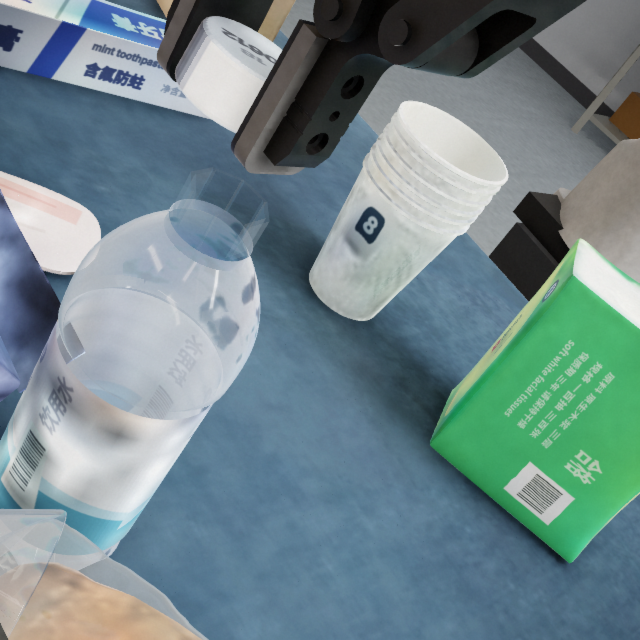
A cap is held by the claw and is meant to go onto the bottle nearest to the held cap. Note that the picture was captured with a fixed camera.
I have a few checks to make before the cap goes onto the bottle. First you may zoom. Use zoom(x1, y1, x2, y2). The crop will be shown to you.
zoom(50, 0, 340, 290)
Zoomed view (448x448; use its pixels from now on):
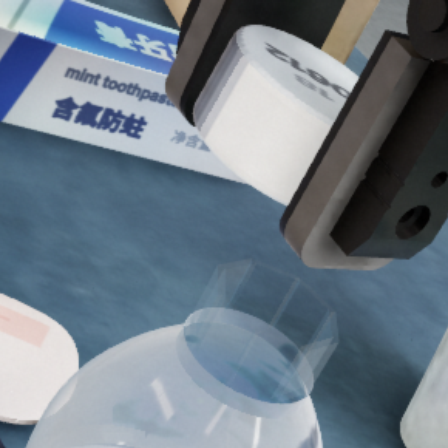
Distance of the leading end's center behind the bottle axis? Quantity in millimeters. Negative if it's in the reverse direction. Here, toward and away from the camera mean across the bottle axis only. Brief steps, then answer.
Leading end at (273, 162), bottle at (279, 303)
Gap along the axis ≈ 25.7 mm
Pushed straight on, it lands at (209, 283)
Its miss has a component of 17.6 px toward the viewer
Scale that way ≈ 2.81 px/mm
Offset = 17.6 / 2.81 = 6.3 mm
Answer: -6.3
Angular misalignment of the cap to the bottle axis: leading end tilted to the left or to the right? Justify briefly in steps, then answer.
Leading end at (273, 162)
10 mm back along its center line: (304, 111)
If it were straight, that would be at (300, 111)
The difference has a component of 3.4 px to the right
At about 6.42 px/mm, that's 3.4 / 6.42 = 0.5 mm
Its top leans asin(0.5 / 10) = 3° that way, so its leading end points to the left
Answer: Left
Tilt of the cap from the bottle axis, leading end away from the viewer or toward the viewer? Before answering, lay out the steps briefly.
If it were straight, the cap would be seen about 66° from end-on
It's seen about 70° from end-on
Its top leans 70 - 66 = 4° away from the viewer, so its leading end points toward the viewer
Answer: Toward
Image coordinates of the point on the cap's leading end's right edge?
(352, 214)
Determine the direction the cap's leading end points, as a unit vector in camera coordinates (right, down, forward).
[-0.54, 0.69, 0.47]
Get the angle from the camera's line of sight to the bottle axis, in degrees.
61 degrees
